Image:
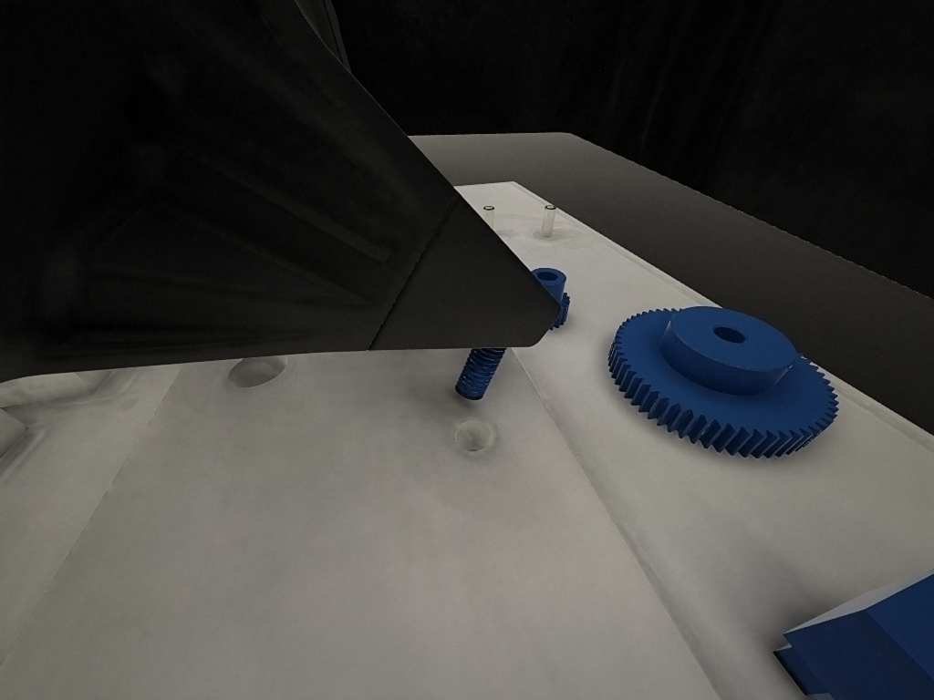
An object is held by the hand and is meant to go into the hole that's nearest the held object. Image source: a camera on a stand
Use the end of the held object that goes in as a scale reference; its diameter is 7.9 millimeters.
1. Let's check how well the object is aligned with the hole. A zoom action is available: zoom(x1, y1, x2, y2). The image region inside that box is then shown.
zoom(390, 330, 570, 510)
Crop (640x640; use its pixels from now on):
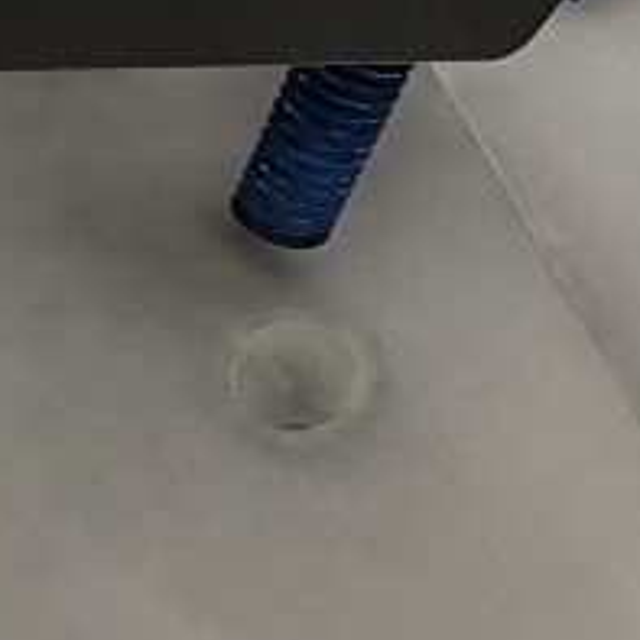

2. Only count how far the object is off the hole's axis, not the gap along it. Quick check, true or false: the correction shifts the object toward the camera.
True

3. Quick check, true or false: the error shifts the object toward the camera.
False

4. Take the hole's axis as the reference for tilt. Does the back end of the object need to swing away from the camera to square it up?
No

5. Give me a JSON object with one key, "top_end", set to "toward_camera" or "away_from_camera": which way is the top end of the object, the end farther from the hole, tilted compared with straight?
{"top_end": "away_from_camera"}

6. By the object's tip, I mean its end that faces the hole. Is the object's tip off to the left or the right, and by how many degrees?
The left, 22°

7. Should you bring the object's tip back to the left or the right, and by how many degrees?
The right, 22°

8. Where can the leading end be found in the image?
[280, 217]

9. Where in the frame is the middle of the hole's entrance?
[293, 372]

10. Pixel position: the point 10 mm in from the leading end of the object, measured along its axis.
[331, 108]

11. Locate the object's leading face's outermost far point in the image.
[276, 187]

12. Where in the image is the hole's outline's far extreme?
[292, 321]

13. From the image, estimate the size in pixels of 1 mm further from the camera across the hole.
11.8

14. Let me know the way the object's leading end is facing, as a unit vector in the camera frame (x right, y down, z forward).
[-0.36, 0.83, 0.42]

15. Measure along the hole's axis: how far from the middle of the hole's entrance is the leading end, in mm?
5.8 mm

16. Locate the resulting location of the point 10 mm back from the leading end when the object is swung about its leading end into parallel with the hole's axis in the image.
[278, 119]

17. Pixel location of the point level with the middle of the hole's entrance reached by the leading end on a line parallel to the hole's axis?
[281, 267]
